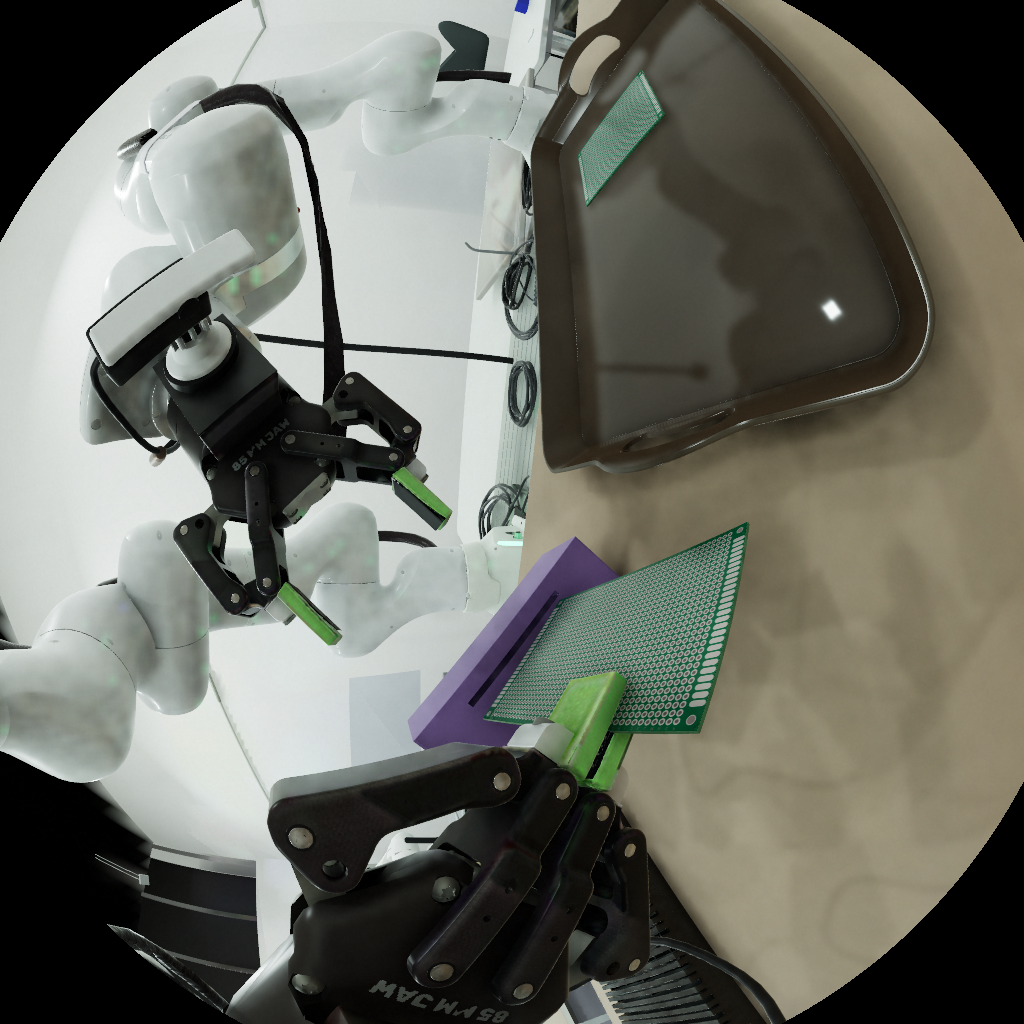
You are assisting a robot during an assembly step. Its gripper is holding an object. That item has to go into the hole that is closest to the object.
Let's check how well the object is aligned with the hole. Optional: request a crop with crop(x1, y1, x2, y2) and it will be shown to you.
crop(360, 470, 760, 870)
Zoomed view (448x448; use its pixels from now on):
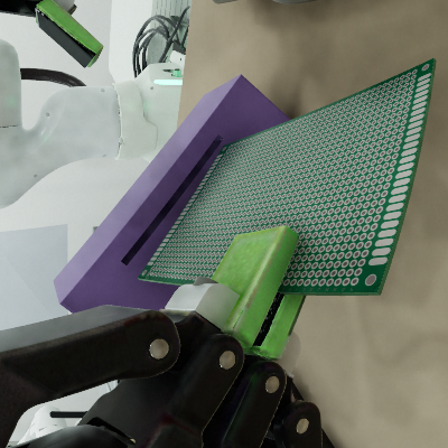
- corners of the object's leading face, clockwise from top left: (223, 145), (225, 147), (140, 280), (137, 277)
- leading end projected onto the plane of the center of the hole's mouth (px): (175, 207)
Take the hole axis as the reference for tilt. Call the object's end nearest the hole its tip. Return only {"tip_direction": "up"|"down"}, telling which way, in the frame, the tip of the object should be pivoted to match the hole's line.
{"tip_direction": "up"}
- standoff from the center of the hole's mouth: 15.6 mm
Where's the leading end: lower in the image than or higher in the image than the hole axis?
lower
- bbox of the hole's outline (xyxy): [120, 134, 223, 265]
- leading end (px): (185, 208)
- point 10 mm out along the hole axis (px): (181, 198)
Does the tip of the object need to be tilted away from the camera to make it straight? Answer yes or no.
yes
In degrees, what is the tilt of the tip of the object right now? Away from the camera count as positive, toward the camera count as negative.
-11°
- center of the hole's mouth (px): (174, 198)
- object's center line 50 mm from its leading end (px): (254, 196)
